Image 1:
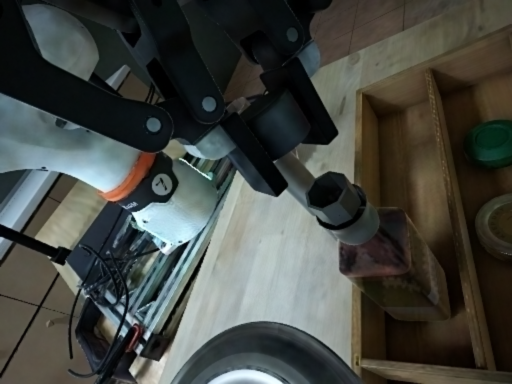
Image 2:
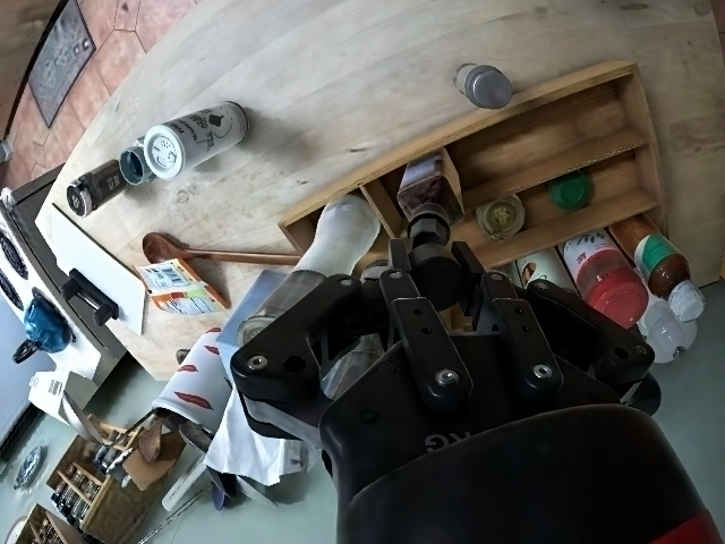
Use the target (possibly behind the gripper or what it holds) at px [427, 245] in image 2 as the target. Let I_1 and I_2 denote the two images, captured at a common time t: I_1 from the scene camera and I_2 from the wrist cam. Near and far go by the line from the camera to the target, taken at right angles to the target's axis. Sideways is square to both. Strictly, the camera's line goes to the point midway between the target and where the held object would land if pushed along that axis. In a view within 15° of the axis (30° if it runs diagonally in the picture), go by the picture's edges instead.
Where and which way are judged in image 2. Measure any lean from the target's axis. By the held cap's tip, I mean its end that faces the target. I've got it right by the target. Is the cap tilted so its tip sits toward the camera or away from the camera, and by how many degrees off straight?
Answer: Tip away from the camera, 11°

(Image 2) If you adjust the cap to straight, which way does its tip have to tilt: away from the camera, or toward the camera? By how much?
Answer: Toward the camera, 11 degrees

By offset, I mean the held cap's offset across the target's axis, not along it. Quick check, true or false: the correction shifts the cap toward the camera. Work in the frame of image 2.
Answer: False

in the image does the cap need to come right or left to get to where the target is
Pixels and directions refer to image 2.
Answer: left

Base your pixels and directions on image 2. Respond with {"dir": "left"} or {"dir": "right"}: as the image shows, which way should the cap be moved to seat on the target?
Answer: {"dir": "left"}

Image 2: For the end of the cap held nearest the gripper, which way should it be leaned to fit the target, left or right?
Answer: left

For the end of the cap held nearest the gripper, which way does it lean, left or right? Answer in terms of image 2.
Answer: right
